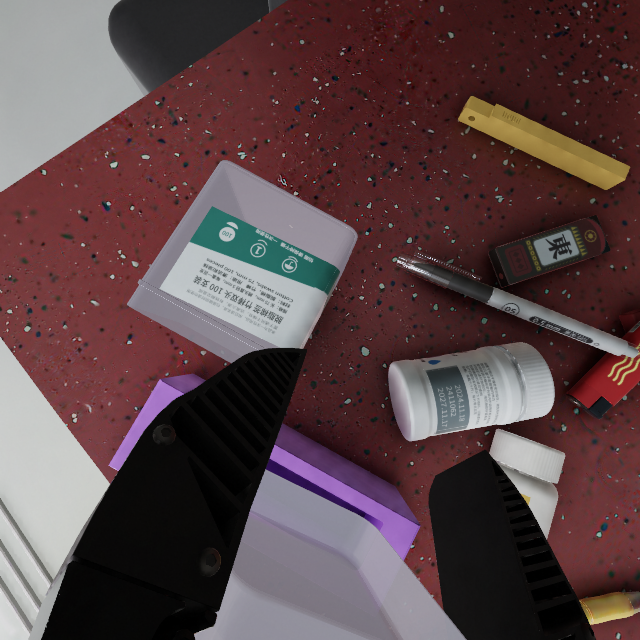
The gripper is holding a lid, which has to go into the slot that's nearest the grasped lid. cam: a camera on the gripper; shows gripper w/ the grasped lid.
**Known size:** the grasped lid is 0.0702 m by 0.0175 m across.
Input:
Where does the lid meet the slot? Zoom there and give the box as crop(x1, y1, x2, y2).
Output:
crop(60, 260, 440, 640)
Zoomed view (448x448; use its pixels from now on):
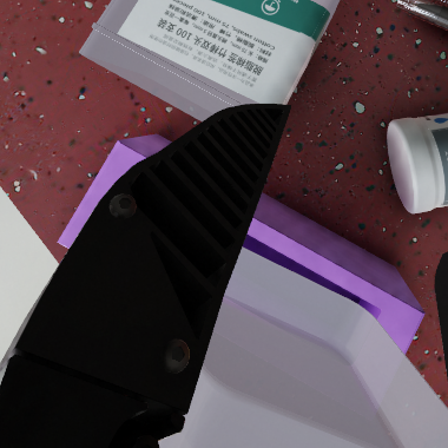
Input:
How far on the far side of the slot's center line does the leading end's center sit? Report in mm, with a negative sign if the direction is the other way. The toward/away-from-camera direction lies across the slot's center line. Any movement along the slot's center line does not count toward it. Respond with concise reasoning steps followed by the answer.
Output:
Leading end at (270, 291), slot at (275, 287)
Gap along the axis ≈ 17.4 mm
Pushed straight in, it lands at (272, 271)
Its miss has a component of 16.2 px closer to the camera
Scale that way ≈ 2.86 px/mm
Offset = 16.2 / 2.86 = 5.7 mm
Answer: -5.7
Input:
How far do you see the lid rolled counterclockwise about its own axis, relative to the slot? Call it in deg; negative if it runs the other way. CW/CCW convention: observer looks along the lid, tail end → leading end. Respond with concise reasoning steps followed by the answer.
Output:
Across its leading end, its midline runs from (256, 316) to (283, 266)
Matched to the slot, that would run from (257, 316) to (282, 266)
So it's rolled about 1° clockwise
Answer: -1
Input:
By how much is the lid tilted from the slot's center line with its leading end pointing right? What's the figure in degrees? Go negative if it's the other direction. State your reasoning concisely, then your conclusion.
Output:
Leading end at (270, 291)
50 mm back along its center line: (314, 402)
If it were straight, that would be at (257, 390)
The difference has a component of 58.8 px right
At about 4.73 px/mm, that's 58.8 / 4.73 = 12.4 mm
Its tail end leans asin(12.4 / 50) = 14° that way, so its leading end points left
Answer: -14
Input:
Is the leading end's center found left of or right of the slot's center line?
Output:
left
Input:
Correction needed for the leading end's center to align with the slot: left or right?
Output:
right
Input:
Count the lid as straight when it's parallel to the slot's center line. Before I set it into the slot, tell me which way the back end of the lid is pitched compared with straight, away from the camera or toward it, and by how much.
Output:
Away from the camera by 2°
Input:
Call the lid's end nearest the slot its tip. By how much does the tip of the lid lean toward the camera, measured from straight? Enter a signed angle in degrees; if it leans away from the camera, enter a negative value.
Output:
2°
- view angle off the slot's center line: 22°
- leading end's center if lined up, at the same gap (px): (273, 309)
